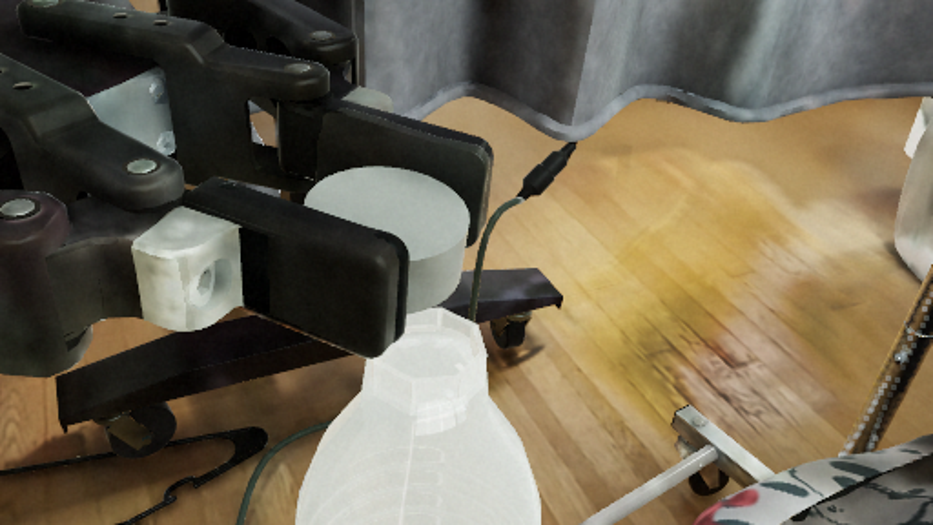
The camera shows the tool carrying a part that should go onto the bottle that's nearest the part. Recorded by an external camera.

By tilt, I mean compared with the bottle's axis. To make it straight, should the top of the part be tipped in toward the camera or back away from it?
It should be tipped 3.3 degrees back away from the camera.
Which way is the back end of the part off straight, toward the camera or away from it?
Toward the camera, by 3.3°.
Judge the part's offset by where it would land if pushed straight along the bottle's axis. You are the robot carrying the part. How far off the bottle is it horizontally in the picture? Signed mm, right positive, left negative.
-9.0 mm
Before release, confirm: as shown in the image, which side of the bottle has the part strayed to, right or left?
Left
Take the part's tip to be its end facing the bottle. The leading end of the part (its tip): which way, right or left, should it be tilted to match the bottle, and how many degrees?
Right, 3.9°
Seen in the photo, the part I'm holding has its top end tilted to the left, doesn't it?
No
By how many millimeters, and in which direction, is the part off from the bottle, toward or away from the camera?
1.2 mm toward the camera
